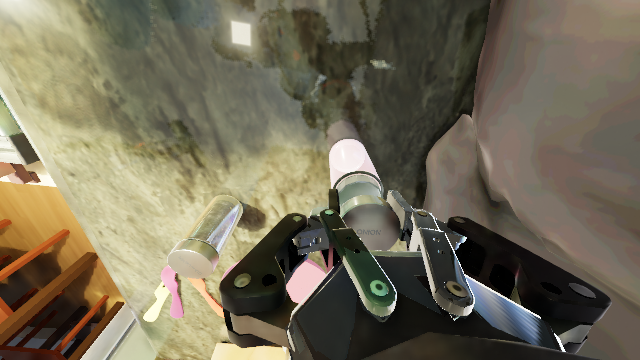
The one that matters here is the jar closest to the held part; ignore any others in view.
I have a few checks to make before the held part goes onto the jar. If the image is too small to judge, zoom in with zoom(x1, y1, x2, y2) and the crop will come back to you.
zoom(300, 160, 410, 270)
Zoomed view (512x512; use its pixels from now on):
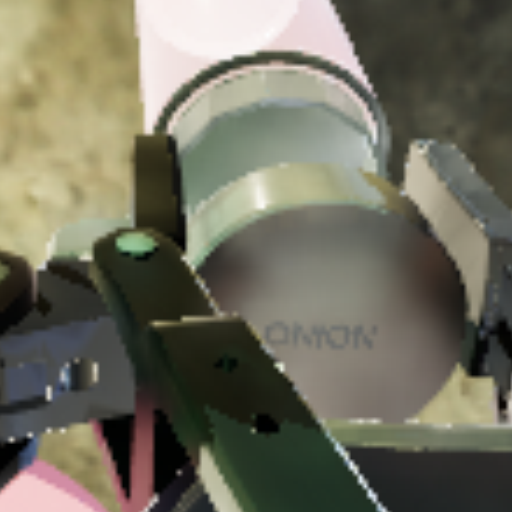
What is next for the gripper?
Swing the held part's back end 3 degrees to the left and 9 degrees further from the camera, pivoting on its leading end. Move the held part 5.2 mm nearer to the camera. Then guide it straight on.
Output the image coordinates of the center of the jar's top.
(276,190)
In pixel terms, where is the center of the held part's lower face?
(302,286)
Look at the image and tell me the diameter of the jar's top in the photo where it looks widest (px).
220 px
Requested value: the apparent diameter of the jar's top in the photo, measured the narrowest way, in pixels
175 px
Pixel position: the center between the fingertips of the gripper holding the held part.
(280,188)
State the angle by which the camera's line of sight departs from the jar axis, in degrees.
37 degrees
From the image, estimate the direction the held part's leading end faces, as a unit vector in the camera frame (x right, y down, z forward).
[0.01, -0.35, 0.94]
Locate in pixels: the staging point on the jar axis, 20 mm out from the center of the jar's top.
(297,267)
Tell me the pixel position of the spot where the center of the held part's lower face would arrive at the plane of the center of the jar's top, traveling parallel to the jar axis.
(282,213)
